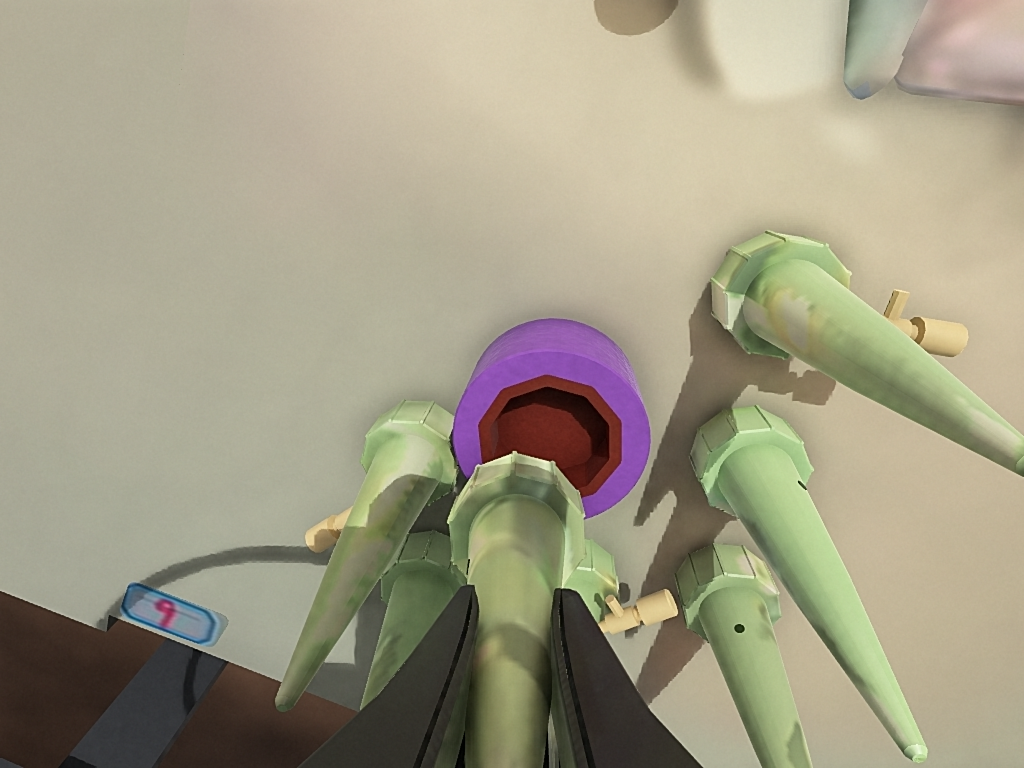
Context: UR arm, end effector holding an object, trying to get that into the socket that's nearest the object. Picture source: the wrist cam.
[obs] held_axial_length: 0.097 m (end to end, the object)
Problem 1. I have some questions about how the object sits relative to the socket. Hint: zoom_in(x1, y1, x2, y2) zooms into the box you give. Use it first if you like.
zoom_in(300, 198, 870, 768)
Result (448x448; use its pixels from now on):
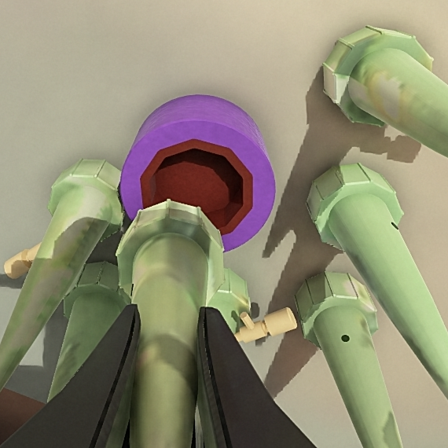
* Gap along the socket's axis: 0.0166 m

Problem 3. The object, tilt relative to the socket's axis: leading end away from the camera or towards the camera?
Away
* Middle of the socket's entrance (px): (196, 192)
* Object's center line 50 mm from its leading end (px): (166, 343)

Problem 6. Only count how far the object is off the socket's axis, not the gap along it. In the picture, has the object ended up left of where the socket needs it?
Yes
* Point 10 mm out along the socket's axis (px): (195, 207)
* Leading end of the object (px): (171, 247)

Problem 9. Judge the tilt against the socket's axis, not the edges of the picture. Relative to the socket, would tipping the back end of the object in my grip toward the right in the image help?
No

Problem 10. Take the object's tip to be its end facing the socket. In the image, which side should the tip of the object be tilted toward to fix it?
Right
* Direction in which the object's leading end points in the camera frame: [0.03, -0.16, 0.99]

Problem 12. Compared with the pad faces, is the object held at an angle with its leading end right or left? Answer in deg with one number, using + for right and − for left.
0.3
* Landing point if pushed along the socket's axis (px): (175, 219)

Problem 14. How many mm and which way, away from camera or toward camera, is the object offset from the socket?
11.6 mm away from the camera.

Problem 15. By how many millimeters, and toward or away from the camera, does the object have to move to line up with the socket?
11.6 mm toward the camera.
